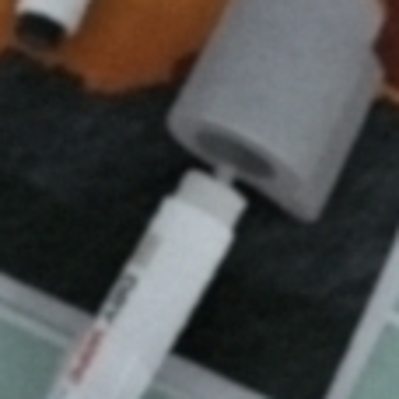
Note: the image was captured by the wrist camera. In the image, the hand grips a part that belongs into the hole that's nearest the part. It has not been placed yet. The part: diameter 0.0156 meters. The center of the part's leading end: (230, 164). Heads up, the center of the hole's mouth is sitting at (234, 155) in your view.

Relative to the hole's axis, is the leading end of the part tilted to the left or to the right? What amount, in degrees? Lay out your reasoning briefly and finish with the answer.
Leading end at (230, 164)
50 mm back along its center line: (111, 370)
If it were straight, that would be at (122, 376)
The difference has a component of 12.6 px to the left
At about 4.86 px/mm, that's 12.6 / 4.86 = 2.6 mm
Its tail end leans asin(2.6 / 50) = 3° that way, so its leading end points to the right
Answer: Right, 3°
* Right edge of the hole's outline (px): (276, 176)
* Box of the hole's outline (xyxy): [193, 130, 276, 178]
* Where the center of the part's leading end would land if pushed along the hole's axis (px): (234, 156)
